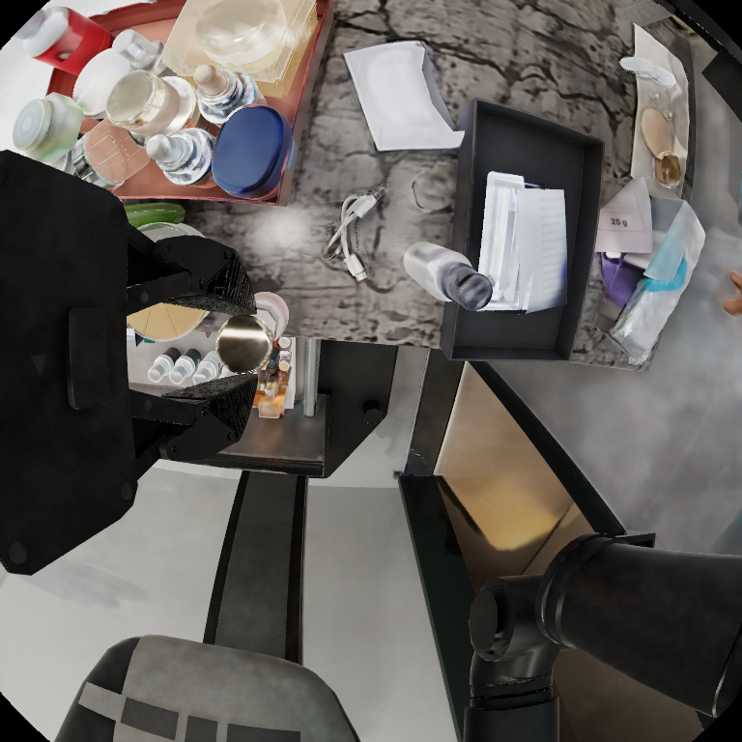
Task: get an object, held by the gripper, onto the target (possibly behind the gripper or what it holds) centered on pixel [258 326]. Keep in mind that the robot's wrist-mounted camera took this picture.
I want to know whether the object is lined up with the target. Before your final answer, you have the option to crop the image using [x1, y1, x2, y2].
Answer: [190, 310, 290, 410]
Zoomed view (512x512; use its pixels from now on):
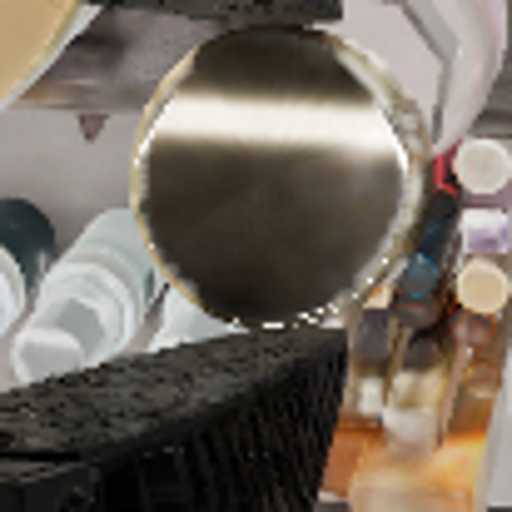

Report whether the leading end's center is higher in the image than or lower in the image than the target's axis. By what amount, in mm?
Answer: Lower, 1.0 mm

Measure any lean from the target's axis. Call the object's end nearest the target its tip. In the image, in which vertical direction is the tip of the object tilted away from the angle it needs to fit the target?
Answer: Down
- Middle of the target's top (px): (348, 84)
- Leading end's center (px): (295, 176)
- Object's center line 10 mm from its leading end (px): (273, 177)
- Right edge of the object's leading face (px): (437, 168)
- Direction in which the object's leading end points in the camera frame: [-0.12, -0.09, 0.99]
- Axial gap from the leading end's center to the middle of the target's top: 30.1 mm
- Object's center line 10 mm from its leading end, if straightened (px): (274, 210)
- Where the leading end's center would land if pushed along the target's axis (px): (348, 91)
